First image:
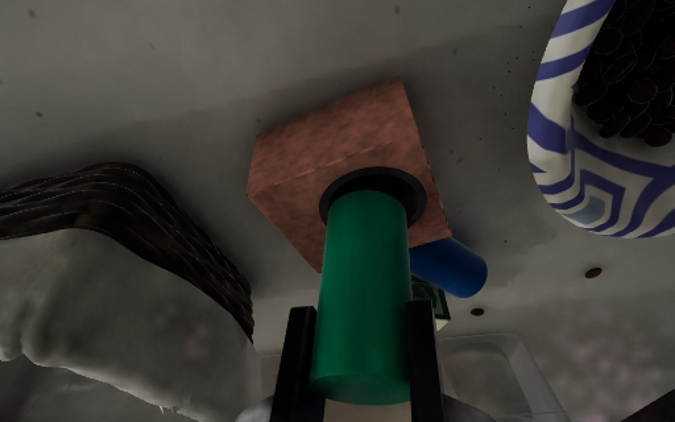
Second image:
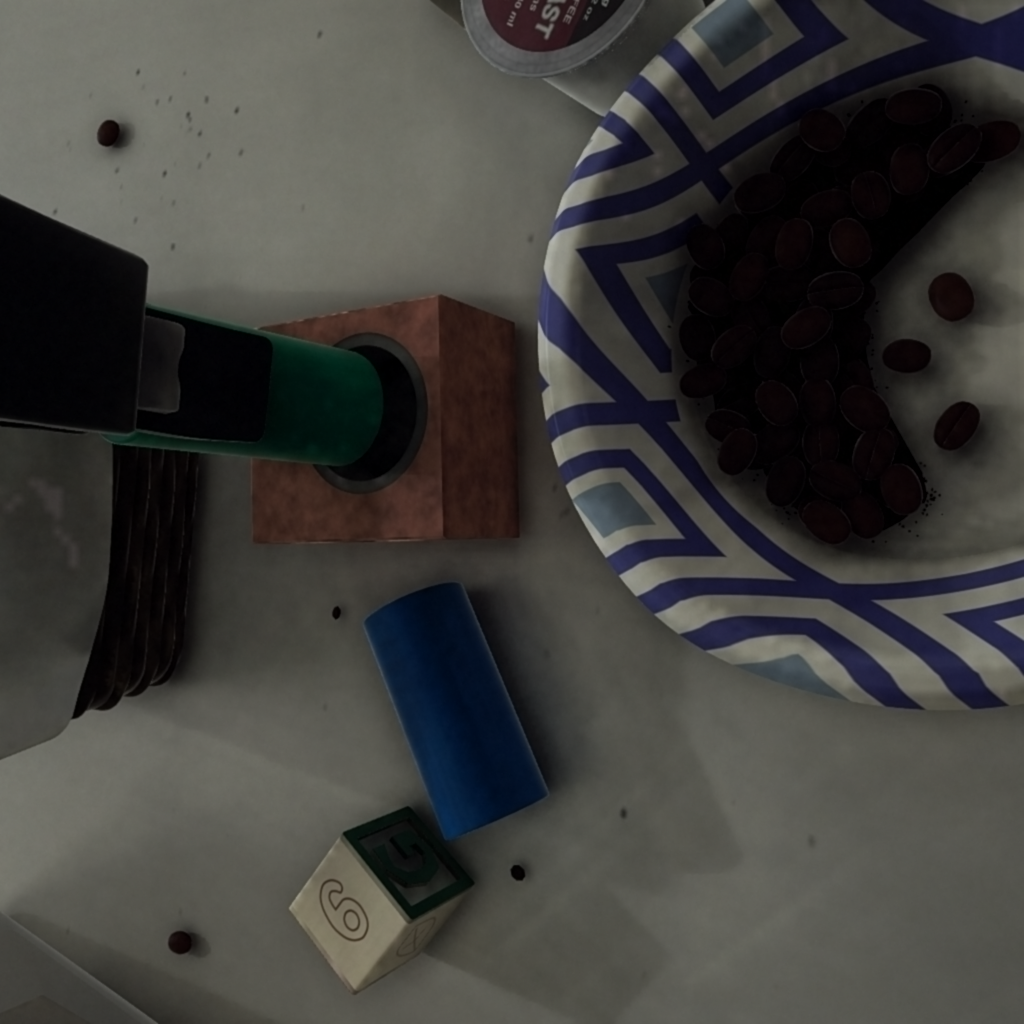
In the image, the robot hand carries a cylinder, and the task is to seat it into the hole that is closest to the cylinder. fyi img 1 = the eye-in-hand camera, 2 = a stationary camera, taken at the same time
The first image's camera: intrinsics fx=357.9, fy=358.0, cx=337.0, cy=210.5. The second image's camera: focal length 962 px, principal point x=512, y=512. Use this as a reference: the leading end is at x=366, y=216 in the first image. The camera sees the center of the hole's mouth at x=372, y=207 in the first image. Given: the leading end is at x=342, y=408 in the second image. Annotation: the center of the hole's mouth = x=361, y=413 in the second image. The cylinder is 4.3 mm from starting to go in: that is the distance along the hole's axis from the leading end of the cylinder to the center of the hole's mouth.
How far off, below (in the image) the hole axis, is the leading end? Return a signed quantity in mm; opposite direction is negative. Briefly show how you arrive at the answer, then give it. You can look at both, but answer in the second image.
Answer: Leading end at x=342, y=408, hole at x=361, y=413
Gap along the axis ≈ 4.3 mm
Pushed straight in, it lands at x=353, y=410
Its miss has a component of 1.3 px toward the top of the picture
Scale that way ≈ 3.96 px/mm
Offset = 1.3 / 3.96 = 0.3 mm
Final answer: -0.3

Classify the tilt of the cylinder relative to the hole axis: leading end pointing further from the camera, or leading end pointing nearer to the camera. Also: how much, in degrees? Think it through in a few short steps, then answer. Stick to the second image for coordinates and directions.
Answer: If it were straight, the cylinder would be seen about 41° from end-on
It's seen about 47° from end-on
Its rear end leans 47 - 41 = 6° further from the camera, so its leading end points nearer to the camera
Final answer: Nearer, 6 deg

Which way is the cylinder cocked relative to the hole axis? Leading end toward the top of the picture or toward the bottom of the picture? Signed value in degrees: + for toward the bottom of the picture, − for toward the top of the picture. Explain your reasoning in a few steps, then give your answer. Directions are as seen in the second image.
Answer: Leading end at x=342, y=408
20 mm back along its center line: x=279, y=397
If it were straight, that would be at x=286, y=399
The difference has a component of 0.1 px toward the top of the picture
At about 4.31 px/mm, that's 0.1 / 4.31 = 0.0 mm
Its rear end leans asin(0.0 / 20) = 0° that way
Final answer: 0

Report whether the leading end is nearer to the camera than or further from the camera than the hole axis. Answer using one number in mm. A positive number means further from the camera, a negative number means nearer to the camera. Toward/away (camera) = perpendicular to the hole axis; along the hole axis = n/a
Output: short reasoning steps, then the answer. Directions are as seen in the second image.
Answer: The second image: leading end at x=342, y=408, hole at x=361, y=413
The first image: leading end at x=366, y=216, hole at x=372, y=207
Let g be the gap along the axis, d the offset away from the second image's camera, and s the offset downward in the second image
s ≈ -0.3 mm
In the second image it looks 4.7 mm out along the axis: 0.64 g + 0.77 d = 4.7
In the first image it looks -2.6 mm across the axis (right is positive): -1.0 d + 0.02 s = -2.6
Solving: g = 4.2 mm, d = 2.6 mm
Final answer: 2.6
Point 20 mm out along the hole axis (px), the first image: x=379, y=250
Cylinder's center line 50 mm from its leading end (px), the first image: x=363, y=352
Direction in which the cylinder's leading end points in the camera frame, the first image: [0.07, -0.75, 0.66]
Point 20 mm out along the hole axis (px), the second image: x=307, y=404
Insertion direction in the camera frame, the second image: [0.50, 0.02, 0.87]
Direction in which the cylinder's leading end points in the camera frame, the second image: [0.59, 0.04, 0.80]
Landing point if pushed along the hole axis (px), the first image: x=365, y=208
